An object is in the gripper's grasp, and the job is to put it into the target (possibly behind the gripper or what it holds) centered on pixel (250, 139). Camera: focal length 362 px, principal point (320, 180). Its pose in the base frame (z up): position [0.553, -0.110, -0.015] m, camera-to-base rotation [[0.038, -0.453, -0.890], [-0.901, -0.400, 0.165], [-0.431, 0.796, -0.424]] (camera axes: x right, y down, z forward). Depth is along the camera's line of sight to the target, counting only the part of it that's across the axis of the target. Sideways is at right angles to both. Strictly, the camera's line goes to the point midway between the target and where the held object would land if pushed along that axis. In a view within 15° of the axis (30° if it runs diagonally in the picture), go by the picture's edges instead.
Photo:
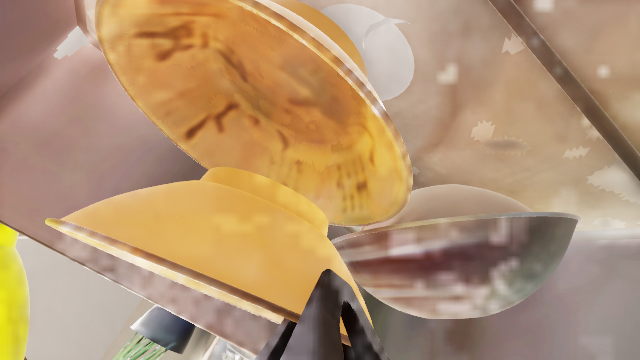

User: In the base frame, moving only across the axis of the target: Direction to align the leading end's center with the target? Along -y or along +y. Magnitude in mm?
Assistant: 28.4 mm +y
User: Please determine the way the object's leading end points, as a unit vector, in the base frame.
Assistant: [0.05, 0.09, -0.99]
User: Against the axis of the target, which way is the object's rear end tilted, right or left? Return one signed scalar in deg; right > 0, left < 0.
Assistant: 6
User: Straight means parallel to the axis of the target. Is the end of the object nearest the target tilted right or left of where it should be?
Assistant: left
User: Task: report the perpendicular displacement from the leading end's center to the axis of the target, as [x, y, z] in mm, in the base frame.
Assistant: [6.1, 28.4, 0.0]
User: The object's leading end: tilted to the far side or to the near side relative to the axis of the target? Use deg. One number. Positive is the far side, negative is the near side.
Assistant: -1
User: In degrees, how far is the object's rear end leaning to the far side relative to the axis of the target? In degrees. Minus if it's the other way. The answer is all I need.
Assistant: 1
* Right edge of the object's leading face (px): (324, 229)
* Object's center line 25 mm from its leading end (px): (249, 241)
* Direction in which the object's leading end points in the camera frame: [0.35, -0.85, 0.39]
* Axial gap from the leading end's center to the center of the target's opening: 30.6 mm
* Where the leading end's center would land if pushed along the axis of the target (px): (291, 161)
